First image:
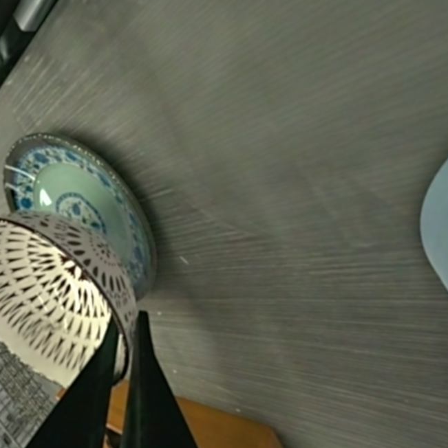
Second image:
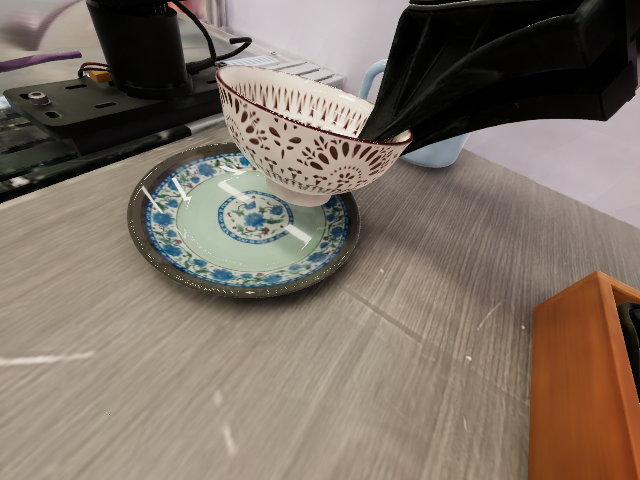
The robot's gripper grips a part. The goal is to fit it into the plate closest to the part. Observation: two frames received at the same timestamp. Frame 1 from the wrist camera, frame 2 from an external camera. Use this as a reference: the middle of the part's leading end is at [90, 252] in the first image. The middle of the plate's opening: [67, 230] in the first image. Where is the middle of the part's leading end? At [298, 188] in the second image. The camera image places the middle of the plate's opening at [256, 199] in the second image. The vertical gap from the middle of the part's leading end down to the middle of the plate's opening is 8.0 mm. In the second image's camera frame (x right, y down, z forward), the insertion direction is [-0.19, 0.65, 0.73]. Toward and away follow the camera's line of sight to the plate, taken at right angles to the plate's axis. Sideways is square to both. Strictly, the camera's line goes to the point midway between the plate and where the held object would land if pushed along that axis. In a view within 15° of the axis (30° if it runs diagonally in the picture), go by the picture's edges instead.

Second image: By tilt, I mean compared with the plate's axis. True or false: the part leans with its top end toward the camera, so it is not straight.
False

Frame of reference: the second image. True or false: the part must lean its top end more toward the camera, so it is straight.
True

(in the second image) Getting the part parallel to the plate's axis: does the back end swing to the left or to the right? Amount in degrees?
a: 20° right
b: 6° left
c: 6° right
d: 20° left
b

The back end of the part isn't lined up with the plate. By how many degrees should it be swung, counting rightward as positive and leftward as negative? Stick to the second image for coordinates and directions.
-6°

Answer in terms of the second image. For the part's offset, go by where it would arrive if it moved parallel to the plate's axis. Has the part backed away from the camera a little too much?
Yes

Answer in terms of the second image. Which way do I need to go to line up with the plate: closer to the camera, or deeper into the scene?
Closer to the camera.
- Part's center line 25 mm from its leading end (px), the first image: [69, 274]
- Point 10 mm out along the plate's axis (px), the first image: [58, 237]
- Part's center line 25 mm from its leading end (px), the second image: [306, 156]
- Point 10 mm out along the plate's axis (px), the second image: [256, 187]
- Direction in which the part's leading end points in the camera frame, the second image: [-0.28, 0.74, 0.61]
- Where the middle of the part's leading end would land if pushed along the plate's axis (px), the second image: [296, 196]
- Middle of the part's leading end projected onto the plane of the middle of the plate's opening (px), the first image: [97, 246]

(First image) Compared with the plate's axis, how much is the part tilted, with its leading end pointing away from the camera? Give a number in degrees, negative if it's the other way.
+10
